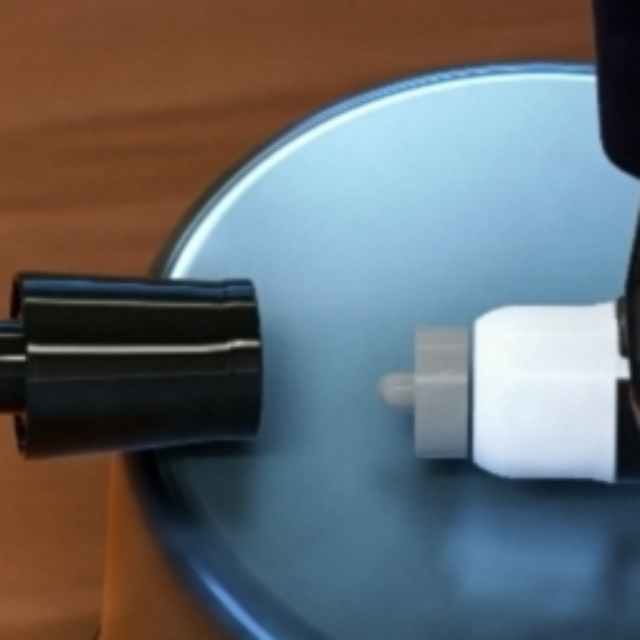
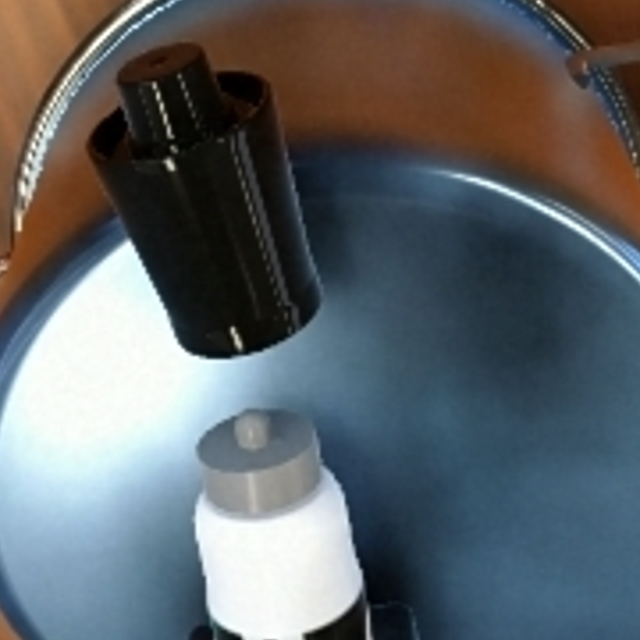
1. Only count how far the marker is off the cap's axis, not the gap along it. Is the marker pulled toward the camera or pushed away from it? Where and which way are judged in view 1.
pulled

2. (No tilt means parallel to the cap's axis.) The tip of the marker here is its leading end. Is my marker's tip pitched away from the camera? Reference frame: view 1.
Yes.

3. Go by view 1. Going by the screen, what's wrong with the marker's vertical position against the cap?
It's low

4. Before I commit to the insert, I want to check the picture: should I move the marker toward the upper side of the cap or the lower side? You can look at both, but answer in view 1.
Move it toward the upper side in the picture.

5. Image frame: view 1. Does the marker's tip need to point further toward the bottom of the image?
Yes

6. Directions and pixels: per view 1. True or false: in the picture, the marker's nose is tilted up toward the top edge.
True
